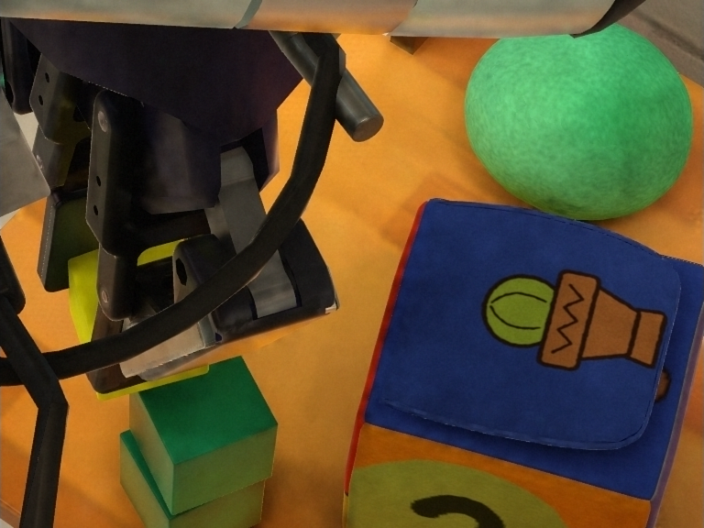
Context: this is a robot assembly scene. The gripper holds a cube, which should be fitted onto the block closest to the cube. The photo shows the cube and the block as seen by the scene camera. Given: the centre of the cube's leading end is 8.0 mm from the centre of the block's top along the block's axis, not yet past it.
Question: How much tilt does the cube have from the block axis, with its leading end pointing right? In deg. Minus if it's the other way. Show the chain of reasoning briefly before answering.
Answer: Leading end at [138, 341]
10 mm back along its center line: [138, 320]
If it were straight, that would be at [138, 321]
The difference has a component of 0.5 px left
At about 3.98 px/mm, that's 0.5 / 3.98 = 0.1 mm
Its top leans asin(0.1 / 10) = 1° that way, so its leading end points right
Answer: 1

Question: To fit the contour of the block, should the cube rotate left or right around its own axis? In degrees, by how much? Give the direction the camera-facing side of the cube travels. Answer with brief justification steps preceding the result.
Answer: Across its leading end, its midline runs from [83, 355] to [193, 327]
Matched to the block, that would run from [85, 361] to [190, 321]
So it's rolled about 7° left
Answer: 7° right

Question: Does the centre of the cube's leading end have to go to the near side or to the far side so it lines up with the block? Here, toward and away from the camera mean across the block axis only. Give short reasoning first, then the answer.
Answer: Leading end at [138, 341], block at [203, 398]
Gap along the axis ≈ 8.0 mm
Pushed straight on, it lands at [138, 357]
Its miss has a component of 39.5 px to the far side
Scale that way ≈ 3.38 px/mm
Offset = 39.5 / 3.38 = 11.7 mm
Answer: near side

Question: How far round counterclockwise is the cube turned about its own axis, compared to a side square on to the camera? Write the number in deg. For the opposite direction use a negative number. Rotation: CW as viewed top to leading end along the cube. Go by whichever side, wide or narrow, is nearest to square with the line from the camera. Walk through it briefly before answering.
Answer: Across its leading end, its midline runs from [83, 355] to [193, 327]
Square to the camera, that would run from [81, 342] to [195, 339]
So it's rolled about 15° counterclockwise
Answer: 15
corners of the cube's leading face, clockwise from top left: [68, 308], [177, 281], [209, 374], [99, 403]
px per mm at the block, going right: 3.9
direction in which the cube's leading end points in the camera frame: [-0.07, 0.54, 0.84]
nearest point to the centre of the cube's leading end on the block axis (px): [204, 382]
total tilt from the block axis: 1°
